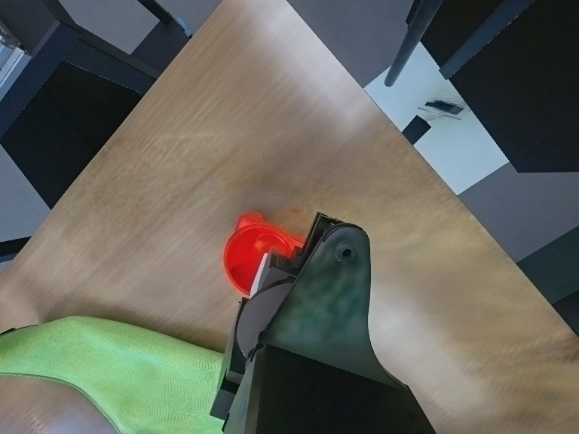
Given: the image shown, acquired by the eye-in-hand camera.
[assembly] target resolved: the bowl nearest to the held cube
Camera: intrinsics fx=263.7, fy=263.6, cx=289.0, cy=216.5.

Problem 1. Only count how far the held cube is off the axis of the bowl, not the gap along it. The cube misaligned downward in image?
Yes

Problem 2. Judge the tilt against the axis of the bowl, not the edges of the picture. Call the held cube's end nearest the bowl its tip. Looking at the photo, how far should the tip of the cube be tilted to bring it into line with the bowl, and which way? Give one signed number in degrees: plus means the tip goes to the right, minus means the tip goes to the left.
16°

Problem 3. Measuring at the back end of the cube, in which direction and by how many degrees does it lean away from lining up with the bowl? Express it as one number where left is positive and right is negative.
-16°

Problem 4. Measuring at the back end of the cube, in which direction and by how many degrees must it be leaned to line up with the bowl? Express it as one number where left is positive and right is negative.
+16°

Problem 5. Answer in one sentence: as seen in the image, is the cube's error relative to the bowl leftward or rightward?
Its error is rightward.

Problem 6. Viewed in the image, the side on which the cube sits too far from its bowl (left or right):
Right

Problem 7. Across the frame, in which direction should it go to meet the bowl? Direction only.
left
